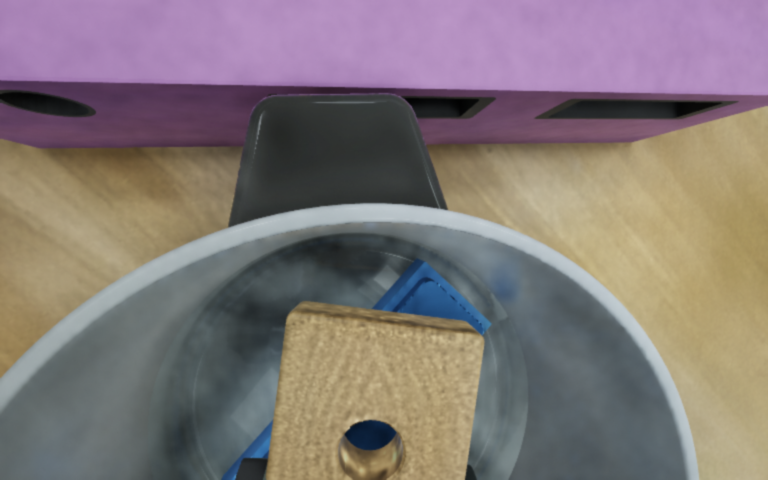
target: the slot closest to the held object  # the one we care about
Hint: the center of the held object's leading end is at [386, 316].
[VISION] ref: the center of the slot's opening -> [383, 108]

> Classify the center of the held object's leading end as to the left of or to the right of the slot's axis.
Left
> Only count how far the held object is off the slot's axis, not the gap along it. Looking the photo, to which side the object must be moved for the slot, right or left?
Right
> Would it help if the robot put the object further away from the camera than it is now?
Yes
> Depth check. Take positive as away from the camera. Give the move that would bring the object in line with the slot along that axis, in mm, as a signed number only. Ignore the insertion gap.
+7.2
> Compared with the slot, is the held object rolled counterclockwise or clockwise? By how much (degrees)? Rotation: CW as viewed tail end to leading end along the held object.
7° counterclockwise
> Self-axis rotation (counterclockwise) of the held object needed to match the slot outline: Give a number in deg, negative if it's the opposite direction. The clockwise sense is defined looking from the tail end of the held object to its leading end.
-7
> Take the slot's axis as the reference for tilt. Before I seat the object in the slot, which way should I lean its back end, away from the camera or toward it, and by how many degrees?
Away from the camera, by 3 degrees.
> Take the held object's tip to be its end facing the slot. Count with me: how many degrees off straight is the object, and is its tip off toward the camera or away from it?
3 degrees, away from the camera.
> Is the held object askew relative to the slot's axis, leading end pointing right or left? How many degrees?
11° right
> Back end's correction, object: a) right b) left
a
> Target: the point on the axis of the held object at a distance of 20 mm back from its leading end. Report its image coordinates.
[374, 406]
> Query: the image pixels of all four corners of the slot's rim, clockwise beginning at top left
[285, 96], [481, 99], [459, 117], [293, 116]
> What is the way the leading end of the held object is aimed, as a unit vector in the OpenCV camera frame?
[0.14, -0.99, -0.02]
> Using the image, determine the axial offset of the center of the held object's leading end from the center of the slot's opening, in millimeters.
46.5
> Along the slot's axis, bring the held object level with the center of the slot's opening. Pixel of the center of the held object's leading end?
[376, 95]
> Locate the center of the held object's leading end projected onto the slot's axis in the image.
[393, 306]
